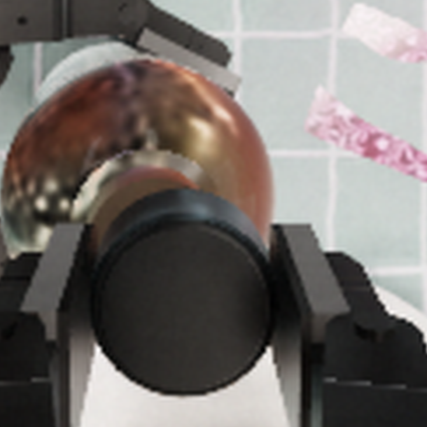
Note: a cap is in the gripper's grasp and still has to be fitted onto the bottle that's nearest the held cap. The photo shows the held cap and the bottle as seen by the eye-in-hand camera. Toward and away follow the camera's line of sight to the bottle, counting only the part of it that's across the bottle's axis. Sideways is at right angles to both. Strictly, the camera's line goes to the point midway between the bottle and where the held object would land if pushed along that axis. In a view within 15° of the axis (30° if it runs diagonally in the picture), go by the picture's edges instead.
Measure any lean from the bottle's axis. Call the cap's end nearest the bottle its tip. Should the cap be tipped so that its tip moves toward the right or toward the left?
Its tip should move toward the left.
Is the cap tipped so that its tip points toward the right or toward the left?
Its tip points toward the right.
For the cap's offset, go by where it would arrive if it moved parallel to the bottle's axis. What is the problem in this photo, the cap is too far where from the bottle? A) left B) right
B
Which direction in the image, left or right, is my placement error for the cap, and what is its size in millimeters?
Right, 2.8 mm
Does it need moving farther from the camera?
No.
